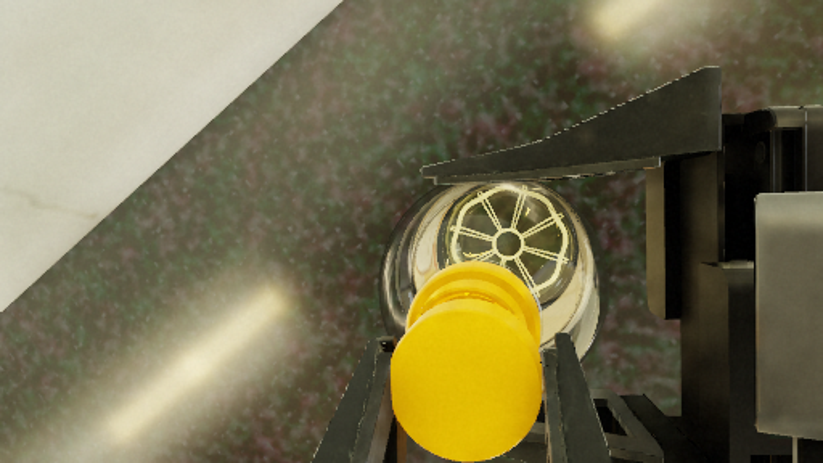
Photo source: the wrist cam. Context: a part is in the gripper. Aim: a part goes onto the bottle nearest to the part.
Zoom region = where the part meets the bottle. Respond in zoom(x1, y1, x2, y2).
zoom(360, 223, 600, 463)
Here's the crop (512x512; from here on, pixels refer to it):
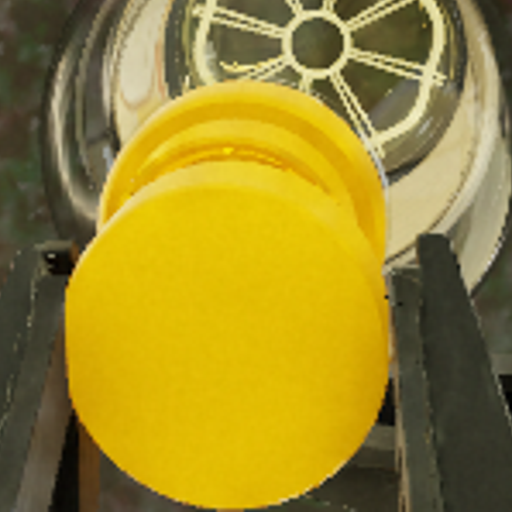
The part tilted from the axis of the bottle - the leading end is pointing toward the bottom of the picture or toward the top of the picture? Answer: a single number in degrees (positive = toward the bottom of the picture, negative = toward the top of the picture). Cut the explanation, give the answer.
1
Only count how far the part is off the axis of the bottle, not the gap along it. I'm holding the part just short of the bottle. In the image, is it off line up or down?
down
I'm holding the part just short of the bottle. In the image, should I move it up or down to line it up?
up
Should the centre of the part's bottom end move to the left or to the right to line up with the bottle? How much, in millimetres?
Left, 1.2 mm
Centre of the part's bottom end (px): (232, 313)
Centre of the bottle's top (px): (228, 258)
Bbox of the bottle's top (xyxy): [106, 135, 354, 381]
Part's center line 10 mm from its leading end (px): (222, 341)
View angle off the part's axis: 15°
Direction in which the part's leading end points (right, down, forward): [0.18, -0.04, 0.98]
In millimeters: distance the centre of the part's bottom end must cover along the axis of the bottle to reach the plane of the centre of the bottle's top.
Can't tell exactly from nearly end-on: probably 3 to 18 mm. A look from the side would settle it.
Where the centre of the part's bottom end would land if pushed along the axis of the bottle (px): (240, 291)
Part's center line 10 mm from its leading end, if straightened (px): (222, 343)
